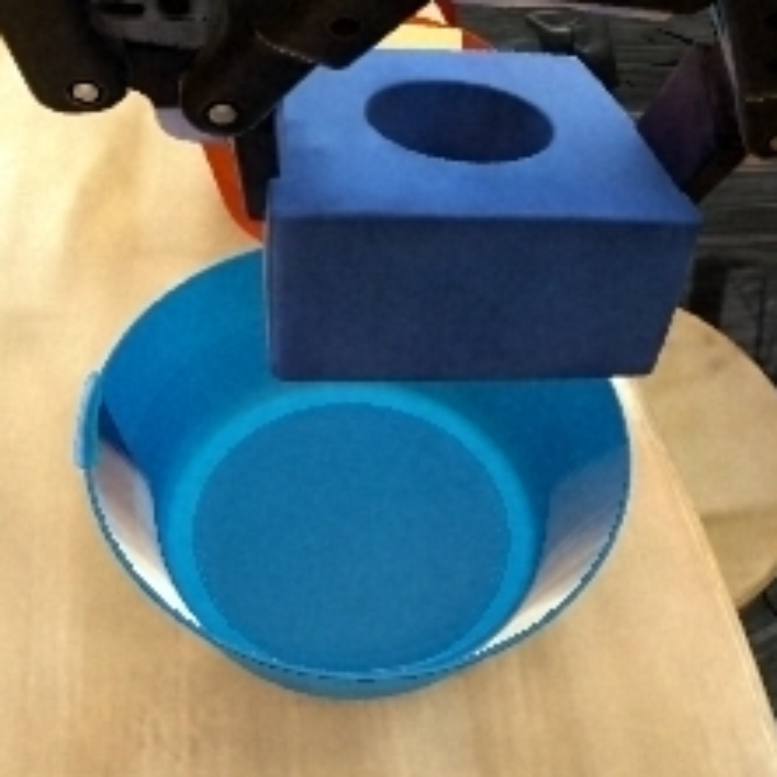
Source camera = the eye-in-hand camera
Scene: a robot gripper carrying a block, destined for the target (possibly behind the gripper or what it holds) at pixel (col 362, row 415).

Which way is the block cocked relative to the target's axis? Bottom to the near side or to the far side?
near side

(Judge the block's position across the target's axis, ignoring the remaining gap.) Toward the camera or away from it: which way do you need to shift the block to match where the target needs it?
Toward
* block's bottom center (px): (437, 267)
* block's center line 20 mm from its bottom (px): (448, 188)
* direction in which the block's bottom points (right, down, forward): [0.01, 0.78, 0.63]
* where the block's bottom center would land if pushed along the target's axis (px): (429, 328)
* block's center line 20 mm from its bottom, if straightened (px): (447, 194)
